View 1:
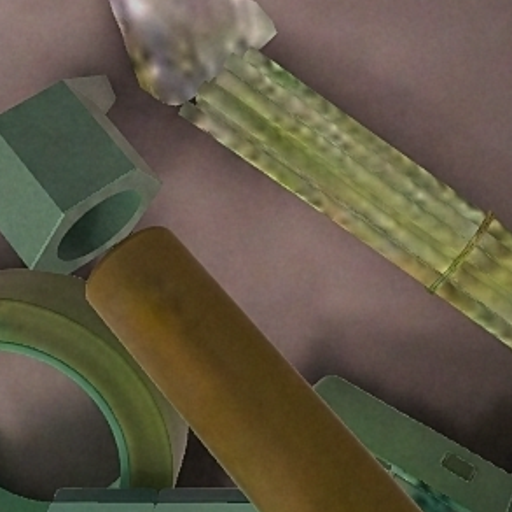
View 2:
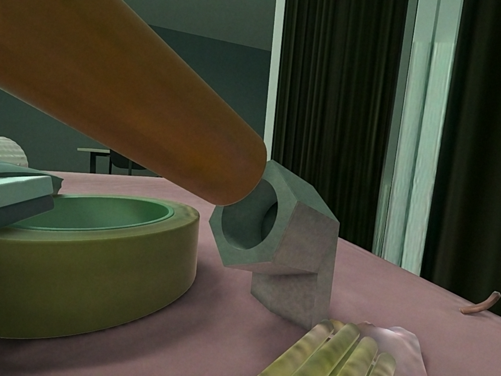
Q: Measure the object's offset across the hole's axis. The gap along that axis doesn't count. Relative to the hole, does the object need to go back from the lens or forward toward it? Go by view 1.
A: Back from the lens, 11.8 mm.
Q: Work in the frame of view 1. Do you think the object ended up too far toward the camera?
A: Yes
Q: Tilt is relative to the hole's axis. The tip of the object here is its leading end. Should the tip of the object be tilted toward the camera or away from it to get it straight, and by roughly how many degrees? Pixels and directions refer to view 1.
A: Toward the camera, 7°
